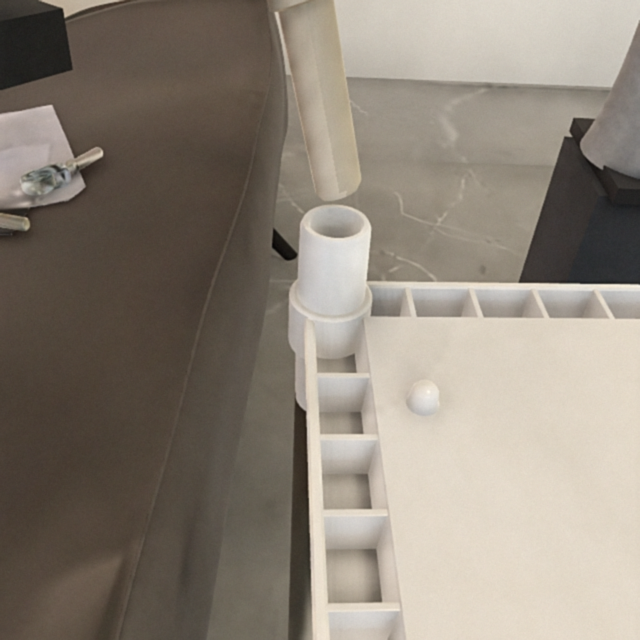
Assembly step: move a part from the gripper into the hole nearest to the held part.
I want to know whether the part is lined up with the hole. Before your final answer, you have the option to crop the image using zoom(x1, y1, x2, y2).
zoom(220, 0, 530, 310)
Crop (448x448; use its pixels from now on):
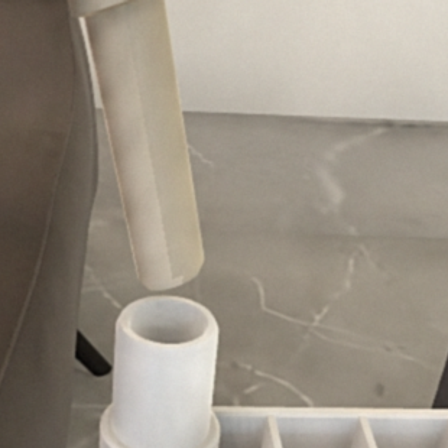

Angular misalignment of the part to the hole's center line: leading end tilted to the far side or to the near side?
near side
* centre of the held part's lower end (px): [172, 280]
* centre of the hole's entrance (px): [167, 320]
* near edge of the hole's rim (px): [166, 343]
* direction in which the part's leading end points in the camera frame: [0.22, 0.84, 0.49]
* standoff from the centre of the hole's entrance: 9.2 mm
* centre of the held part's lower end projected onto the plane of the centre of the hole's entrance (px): [169, 322]
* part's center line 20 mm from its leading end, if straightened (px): [179, 179]
